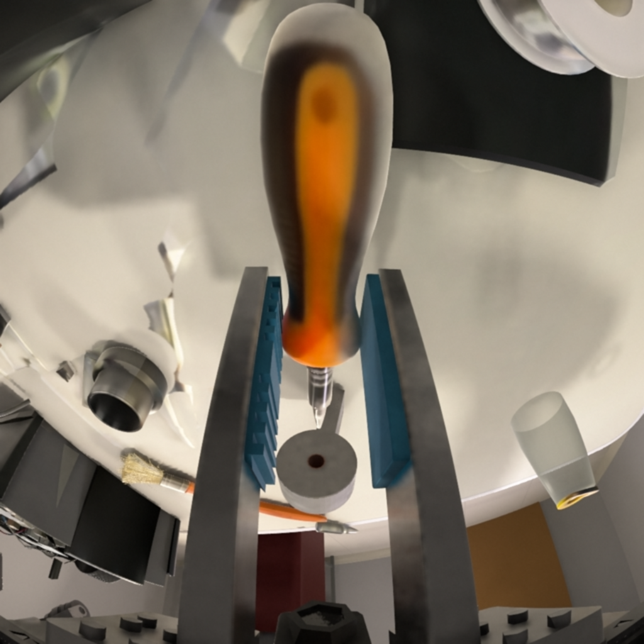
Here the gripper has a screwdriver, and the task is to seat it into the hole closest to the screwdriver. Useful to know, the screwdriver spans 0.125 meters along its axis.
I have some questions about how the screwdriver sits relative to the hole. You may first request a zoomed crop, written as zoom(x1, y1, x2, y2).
zoom(240, 370, 410, 540)
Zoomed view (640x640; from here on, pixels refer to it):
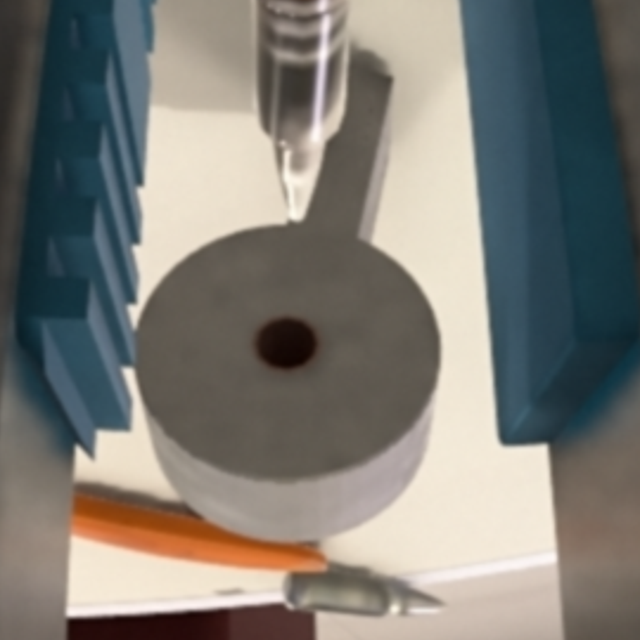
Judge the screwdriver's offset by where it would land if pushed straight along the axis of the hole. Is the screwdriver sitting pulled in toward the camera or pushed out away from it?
Pulled in toward the camera, 5 mm.
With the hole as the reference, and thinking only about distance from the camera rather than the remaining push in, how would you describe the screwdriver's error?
Closer to the camera than the target
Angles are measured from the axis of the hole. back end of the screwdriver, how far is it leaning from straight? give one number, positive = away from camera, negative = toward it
-4°
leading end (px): (297, 214)
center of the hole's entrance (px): (286, 343)
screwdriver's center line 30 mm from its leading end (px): (301, 18)
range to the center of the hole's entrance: 16.0 cm
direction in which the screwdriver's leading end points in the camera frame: [-0.02, 0.77, 0.64]
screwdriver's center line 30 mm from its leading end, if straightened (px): (291, 1)
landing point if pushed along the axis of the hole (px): (301, 379)
